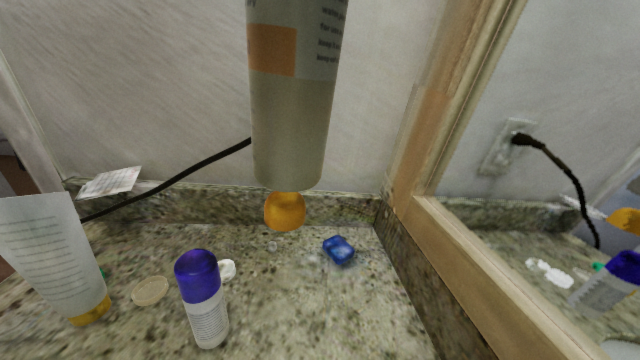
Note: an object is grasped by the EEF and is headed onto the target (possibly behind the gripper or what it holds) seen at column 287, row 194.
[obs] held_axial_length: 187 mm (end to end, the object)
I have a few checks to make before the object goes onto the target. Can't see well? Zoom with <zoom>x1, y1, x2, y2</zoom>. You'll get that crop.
<zoom>220, 110, 360, 250</zoom>
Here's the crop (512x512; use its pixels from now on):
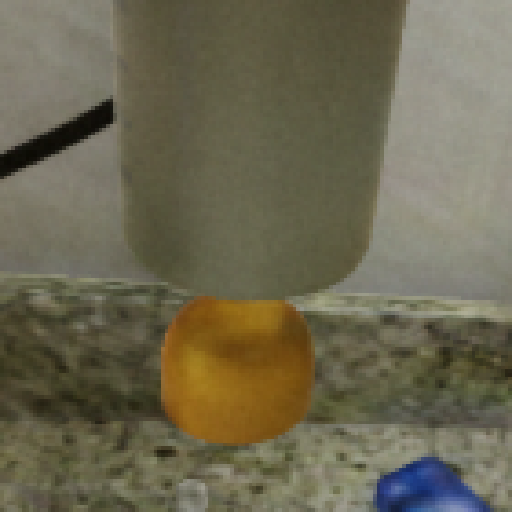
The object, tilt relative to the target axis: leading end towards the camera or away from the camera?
away
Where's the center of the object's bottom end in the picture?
x=249, y=237
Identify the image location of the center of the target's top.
x=246, y=309
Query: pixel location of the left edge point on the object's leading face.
x=127, y=229
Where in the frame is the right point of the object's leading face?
x=364, y=244
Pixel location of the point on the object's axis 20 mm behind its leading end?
x=253, y=152
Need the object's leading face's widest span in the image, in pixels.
239
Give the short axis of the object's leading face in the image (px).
121
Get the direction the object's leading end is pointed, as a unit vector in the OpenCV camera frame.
[-0.13, 0.85, 0.51]
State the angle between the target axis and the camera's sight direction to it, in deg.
57.1
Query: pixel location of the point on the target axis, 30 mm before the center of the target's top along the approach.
x=255, y=189
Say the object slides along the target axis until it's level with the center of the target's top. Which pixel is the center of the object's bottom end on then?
x=244, y=309
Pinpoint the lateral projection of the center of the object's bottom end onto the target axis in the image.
x=252, y=237
